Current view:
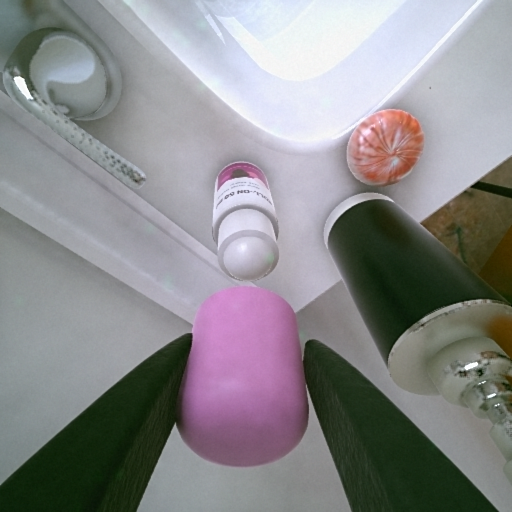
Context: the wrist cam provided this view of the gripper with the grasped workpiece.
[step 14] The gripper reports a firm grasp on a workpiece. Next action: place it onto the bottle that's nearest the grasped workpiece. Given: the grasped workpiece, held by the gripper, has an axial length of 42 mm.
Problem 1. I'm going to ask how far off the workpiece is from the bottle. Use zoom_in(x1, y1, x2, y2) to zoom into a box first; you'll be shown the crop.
zoom_in(70, 190, 330, 450)
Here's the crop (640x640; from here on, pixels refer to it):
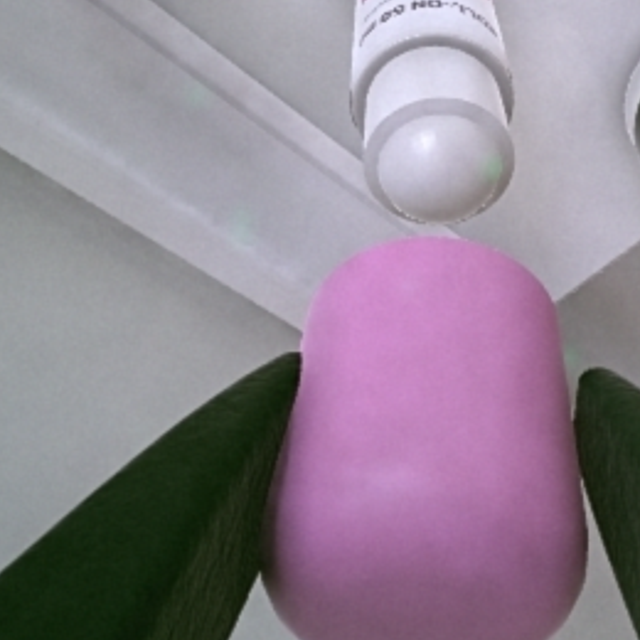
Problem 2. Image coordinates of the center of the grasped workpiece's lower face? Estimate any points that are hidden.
(433, 335)
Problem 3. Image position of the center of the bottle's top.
(442, 197)
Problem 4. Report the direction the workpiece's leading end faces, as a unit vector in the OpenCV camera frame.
[0.00, -0.53, 0.85]
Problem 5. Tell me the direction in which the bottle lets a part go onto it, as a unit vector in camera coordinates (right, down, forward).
[-0.07, -0.54, 0.84]
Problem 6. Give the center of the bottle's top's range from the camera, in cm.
14.4 cm
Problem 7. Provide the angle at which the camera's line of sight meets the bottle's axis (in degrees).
36°
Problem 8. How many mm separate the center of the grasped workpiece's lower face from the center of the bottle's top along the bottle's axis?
36 mm
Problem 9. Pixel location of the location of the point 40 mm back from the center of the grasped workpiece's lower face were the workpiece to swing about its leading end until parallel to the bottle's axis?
(451, 619)
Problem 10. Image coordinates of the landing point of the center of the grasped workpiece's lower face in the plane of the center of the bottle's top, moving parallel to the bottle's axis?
(423, 192)
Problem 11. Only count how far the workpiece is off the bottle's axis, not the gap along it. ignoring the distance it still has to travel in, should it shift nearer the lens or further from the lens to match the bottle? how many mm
further from the lens, 2 mm
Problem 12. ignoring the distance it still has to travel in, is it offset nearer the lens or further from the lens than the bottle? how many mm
nearer the lens, 2 mm
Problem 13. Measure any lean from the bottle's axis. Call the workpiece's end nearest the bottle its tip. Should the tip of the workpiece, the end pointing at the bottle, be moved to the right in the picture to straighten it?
No
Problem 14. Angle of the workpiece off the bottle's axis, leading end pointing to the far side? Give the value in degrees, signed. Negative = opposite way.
1
